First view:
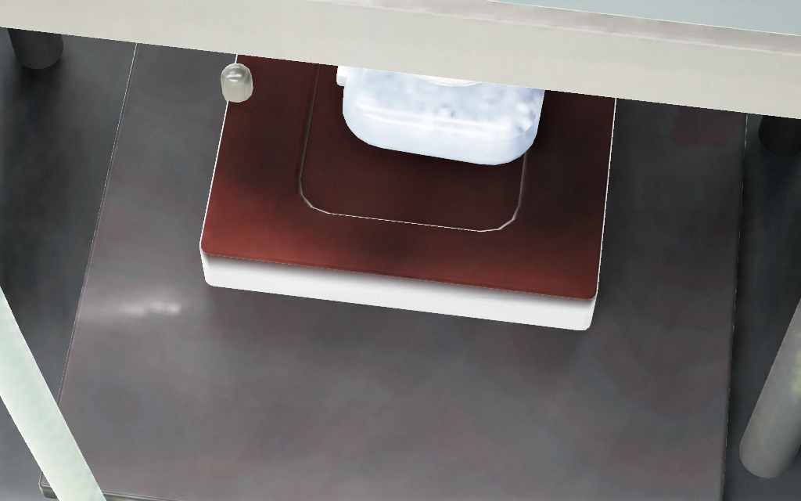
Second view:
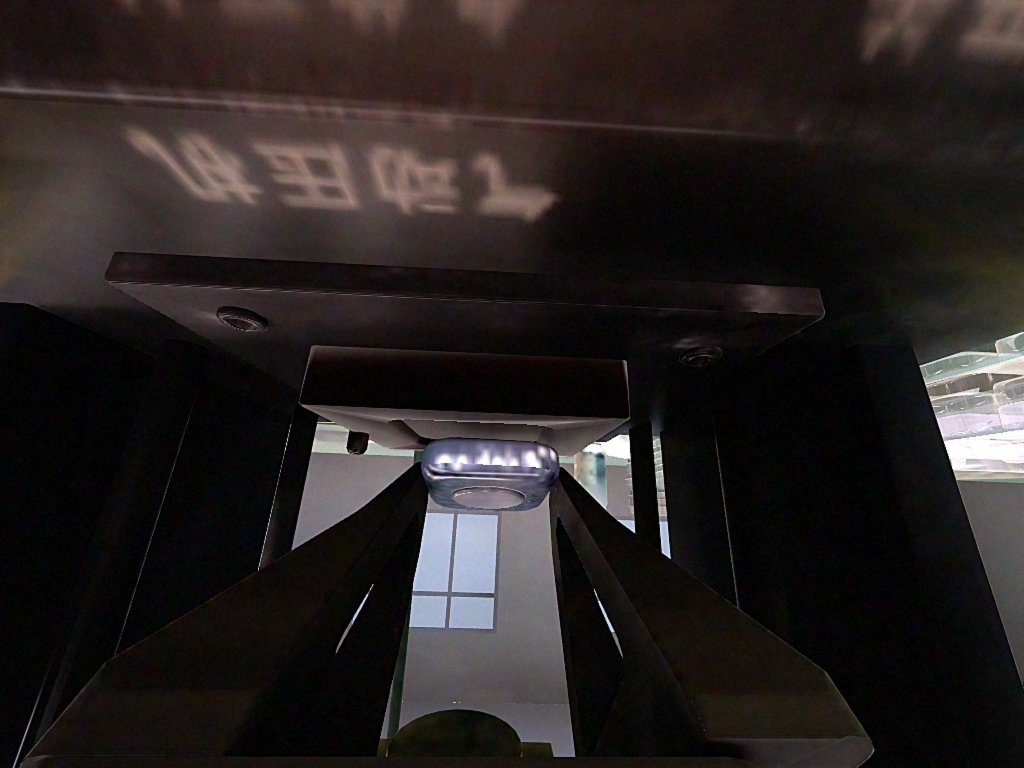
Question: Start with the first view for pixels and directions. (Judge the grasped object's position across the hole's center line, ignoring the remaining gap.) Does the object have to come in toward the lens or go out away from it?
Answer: in

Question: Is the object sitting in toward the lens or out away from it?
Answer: out

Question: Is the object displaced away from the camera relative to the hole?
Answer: Yes

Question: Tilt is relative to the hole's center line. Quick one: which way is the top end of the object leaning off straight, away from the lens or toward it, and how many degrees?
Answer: Away from the lens, 14°

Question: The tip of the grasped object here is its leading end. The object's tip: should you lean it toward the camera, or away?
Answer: away

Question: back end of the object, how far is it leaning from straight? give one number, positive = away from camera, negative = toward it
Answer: +14°

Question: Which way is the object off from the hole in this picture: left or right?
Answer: right

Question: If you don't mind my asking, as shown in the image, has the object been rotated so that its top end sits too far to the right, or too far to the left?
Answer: Its top end sits 2° too far to the right.

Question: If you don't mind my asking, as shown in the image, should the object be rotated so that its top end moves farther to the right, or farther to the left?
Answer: Its top end should move 2° farther to the left.
